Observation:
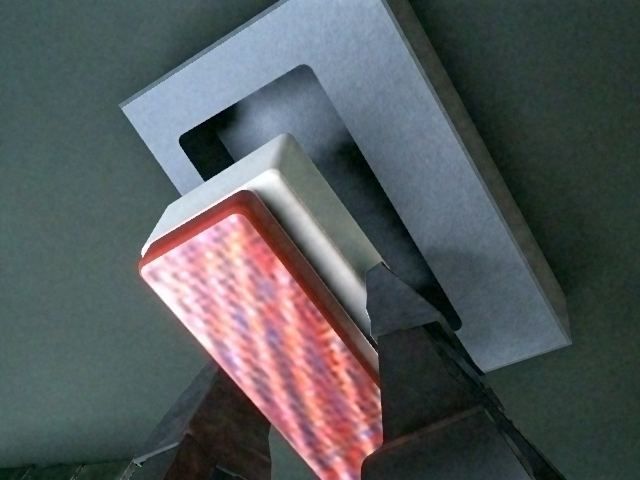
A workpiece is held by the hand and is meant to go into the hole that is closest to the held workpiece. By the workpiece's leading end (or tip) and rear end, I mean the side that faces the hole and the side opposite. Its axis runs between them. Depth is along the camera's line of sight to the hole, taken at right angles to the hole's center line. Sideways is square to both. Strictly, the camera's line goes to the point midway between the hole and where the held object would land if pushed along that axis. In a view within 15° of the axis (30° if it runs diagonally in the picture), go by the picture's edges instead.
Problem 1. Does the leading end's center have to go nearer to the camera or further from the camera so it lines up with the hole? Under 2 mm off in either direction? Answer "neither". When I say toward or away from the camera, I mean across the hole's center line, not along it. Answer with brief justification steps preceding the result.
Leading end at (317, 285), hole at (322, 234)
Gap along the axis ≈ 8.7 mm
Pushed straight in, it lands at (325, 266)
Its miss has a component of 28.2 px further from the camera
Scale that way ≈ 3.61 px/mm
Offset = 28.2 / 3.61 = 7.8 mm
Answer: Nearer

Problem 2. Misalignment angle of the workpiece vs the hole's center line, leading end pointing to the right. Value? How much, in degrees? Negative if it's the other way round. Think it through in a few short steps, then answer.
Leading end at (317, 285)
30 mm back along its center line: (303, 370)
If it were straight, that would be at (282, 364)
The difference has a component of 21.8 px to the right
At about 5.18 px/mm, that's 21.8 / 5.18 = 4.2 mm
Its rear end leans asin(4.2 / 30) = 8° that way, so its leading end points to the left
Answer: -8

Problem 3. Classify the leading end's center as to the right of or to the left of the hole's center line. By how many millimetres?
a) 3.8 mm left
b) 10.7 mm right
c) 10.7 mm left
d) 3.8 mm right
d

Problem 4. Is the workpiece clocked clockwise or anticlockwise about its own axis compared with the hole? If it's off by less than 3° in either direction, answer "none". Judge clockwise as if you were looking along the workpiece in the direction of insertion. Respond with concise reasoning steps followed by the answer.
Across its leading end, its midline runs from (258, 316) to (380, 252)
Matched to the hole, that would run from (257, 314) to (381, 254)
So it's rolled about 2° anticlockwise
Answer: none

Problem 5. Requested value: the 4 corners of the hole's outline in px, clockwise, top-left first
(175, 138), (306, 60), (465, 327), (335, 374)

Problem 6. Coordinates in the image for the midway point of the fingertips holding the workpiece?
(318, 322)

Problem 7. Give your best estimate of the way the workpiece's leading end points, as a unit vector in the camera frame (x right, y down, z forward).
[0.08, -0.49, 0.87]
